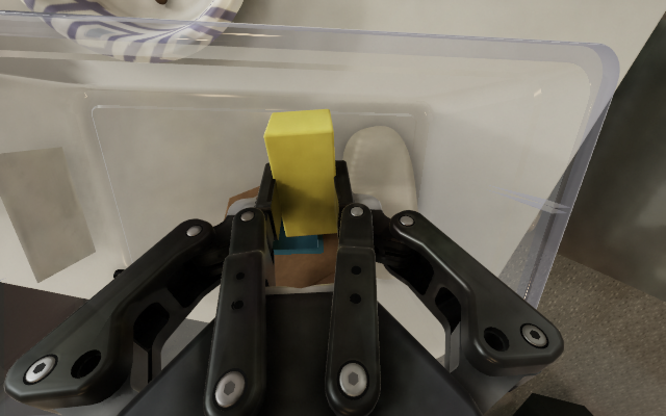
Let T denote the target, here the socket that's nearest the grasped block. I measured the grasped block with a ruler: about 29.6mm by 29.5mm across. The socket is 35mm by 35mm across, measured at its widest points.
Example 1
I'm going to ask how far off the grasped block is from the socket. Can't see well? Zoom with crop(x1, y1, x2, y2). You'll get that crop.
crop(200, 70, 440, 310)
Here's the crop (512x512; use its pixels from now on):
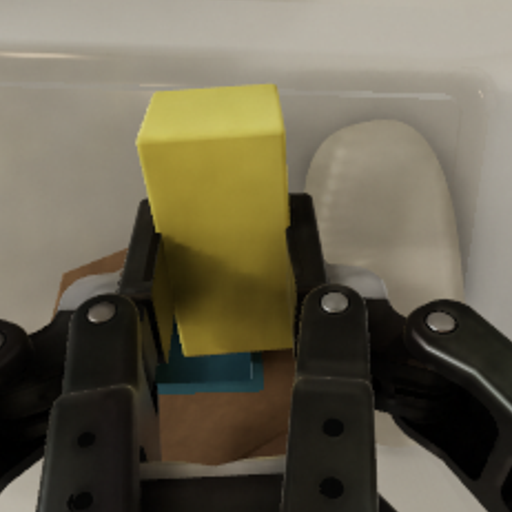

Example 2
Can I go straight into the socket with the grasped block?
Not yet. Tilt the grasped block's tail end 3 degrees to the right and 13 degrees toward the viewer, pivoting on its leading end. Shift the grasped block 14.2 mm to the left and 2.6 mm away from the viewer. Then slide it straight in.

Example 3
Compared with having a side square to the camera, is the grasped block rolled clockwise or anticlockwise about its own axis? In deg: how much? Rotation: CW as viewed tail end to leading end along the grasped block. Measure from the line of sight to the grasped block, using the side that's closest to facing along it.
4 degrees clockwise

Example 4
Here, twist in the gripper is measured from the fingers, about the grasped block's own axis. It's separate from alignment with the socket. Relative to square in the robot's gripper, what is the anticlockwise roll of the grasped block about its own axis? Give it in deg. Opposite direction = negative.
1

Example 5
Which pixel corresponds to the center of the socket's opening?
(191, 331)

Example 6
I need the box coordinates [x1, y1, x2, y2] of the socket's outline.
[123, 284, 252, 385]

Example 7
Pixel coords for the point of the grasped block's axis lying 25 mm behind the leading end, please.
(230, 244)

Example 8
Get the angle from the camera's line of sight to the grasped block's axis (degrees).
50

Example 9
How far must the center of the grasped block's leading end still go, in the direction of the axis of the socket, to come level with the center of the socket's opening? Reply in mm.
7.7 mm

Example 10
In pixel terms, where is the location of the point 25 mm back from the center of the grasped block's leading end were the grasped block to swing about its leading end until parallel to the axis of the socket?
(237, 258)

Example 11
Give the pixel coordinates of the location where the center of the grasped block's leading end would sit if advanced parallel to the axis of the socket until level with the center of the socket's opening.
(240, 333)
